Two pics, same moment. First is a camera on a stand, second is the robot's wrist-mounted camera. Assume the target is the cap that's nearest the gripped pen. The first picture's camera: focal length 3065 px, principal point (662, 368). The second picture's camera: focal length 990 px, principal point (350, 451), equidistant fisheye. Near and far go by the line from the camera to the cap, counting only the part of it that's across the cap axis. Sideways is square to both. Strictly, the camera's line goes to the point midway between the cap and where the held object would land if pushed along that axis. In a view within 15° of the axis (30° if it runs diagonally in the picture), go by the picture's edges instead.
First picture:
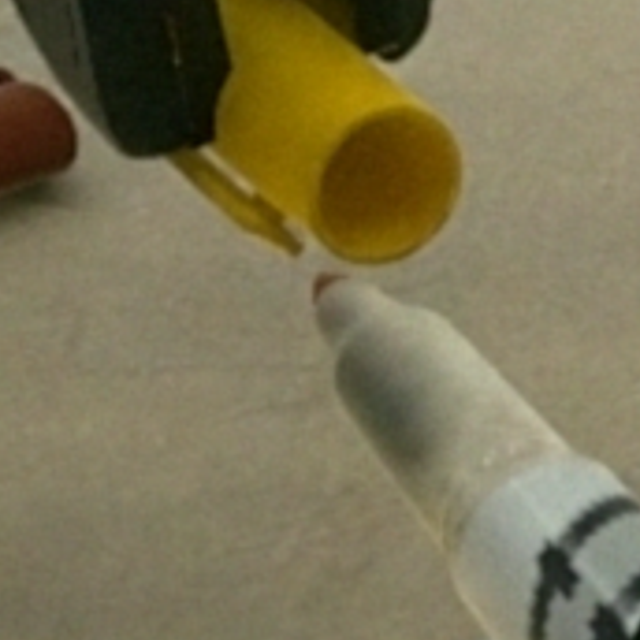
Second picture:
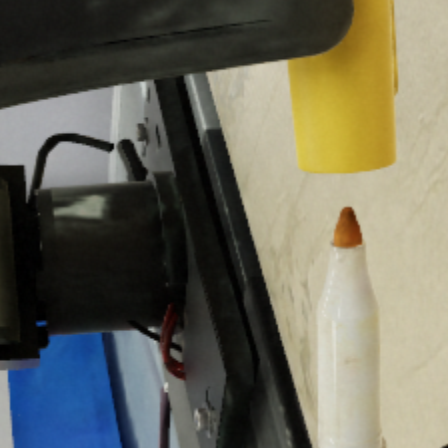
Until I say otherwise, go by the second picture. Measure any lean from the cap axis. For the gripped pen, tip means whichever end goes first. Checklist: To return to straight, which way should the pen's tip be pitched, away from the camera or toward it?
The tip should be pitched 5.5° away from the camera.
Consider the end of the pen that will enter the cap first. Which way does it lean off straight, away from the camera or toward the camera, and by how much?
Toward the camera, 5.5°
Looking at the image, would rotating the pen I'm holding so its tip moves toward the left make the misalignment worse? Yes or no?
No
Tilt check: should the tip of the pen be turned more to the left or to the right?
left
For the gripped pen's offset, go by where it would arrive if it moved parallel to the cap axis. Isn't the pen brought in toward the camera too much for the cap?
No
